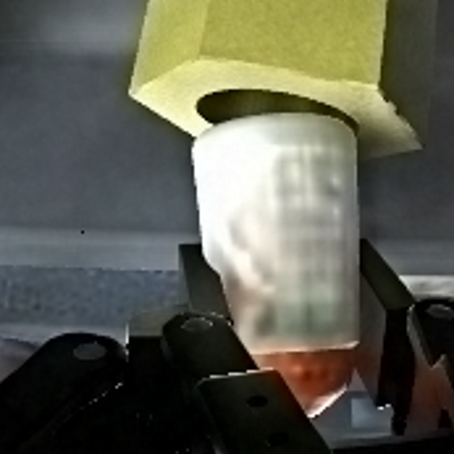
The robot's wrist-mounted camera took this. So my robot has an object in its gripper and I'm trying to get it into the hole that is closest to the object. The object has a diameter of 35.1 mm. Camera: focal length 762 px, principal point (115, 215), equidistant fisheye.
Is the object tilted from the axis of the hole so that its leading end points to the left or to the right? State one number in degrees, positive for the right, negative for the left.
-13.5

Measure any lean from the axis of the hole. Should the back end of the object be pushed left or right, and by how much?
Left, 13.5°
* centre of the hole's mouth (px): (277, 120)
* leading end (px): (272, 133)
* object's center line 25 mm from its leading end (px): (281, 249)
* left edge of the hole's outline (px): (195, 107)
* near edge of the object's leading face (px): (277, 109)
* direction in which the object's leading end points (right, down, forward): [-0.03, -0.98, 0.17]
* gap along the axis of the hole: 3.8 mm
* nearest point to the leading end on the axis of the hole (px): (275, 137)
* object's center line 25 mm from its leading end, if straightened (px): (253, 247)
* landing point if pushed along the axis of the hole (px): (275, 117)
